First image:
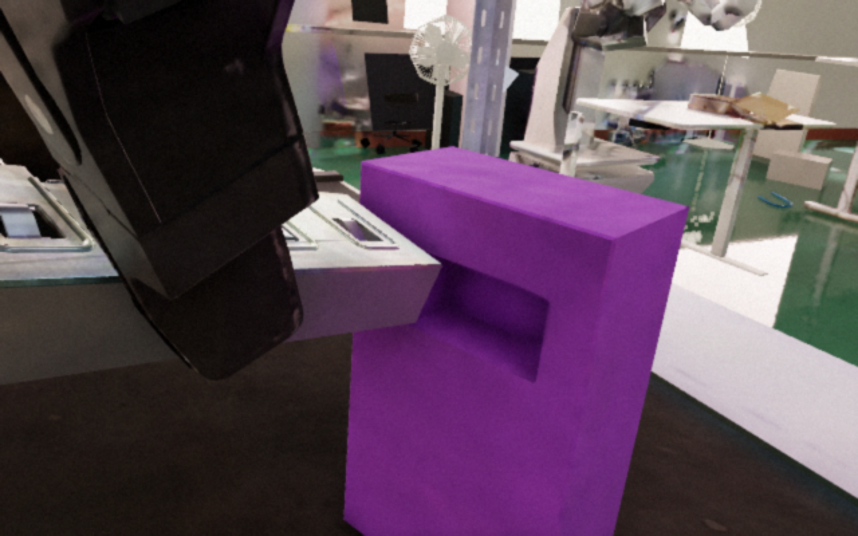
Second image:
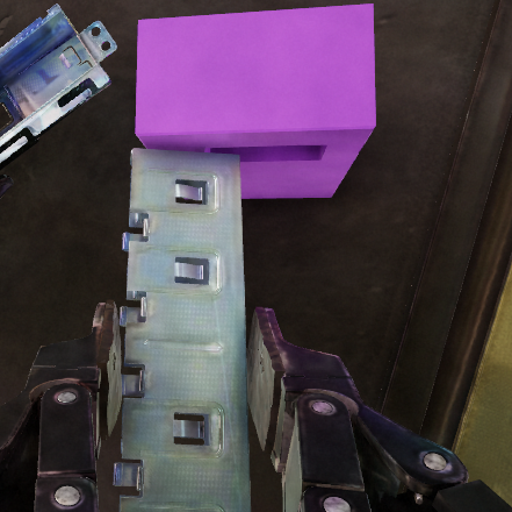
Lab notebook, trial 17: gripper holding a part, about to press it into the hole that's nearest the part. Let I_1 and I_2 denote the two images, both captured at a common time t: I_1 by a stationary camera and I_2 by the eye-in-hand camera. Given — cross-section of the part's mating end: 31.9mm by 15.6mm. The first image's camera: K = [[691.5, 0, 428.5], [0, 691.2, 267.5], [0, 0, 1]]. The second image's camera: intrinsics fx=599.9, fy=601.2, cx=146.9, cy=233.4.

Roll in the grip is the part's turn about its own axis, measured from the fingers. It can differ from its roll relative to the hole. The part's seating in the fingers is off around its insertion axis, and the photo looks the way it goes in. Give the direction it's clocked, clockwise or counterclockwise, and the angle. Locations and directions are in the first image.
clockwise, 4°
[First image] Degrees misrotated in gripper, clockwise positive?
+4°
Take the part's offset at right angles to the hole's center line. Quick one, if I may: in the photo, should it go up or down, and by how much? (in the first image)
Down, 17.7 mm
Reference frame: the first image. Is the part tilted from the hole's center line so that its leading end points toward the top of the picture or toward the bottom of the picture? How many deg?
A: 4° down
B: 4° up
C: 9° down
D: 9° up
C
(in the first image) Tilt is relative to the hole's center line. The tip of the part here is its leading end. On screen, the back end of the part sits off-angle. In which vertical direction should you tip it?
Down
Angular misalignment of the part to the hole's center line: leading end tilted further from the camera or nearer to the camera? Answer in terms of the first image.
Further
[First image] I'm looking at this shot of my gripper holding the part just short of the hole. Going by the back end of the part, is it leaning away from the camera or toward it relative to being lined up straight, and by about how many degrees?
Toward the camera, 8°
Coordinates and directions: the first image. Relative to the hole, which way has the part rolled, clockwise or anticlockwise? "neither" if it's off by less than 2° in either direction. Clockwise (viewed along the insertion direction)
Clockwise
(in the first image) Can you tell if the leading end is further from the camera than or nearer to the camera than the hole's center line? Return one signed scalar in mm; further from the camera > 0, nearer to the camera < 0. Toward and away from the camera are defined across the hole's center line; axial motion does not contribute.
17.0
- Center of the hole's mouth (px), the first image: (470, 311)
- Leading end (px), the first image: (383, 256)
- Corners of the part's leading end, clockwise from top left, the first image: (349, 193), (446, 264), (418, 323), (327, 249)
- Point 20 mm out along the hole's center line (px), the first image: (405, 341)
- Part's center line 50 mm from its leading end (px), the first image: (183, 263)
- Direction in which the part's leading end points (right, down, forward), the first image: [0.60, -0.04, 0.80]
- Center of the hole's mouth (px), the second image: (264, 154)
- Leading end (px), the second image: (183, 158)
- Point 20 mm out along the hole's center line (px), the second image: (264, 219)
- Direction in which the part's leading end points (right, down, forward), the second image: [0.04, -0.95, 0.32]
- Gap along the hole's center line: 1.9 mm
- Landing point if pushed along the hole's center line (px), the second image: (183, 151)
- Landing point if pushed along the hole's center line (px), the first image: (388, 254)
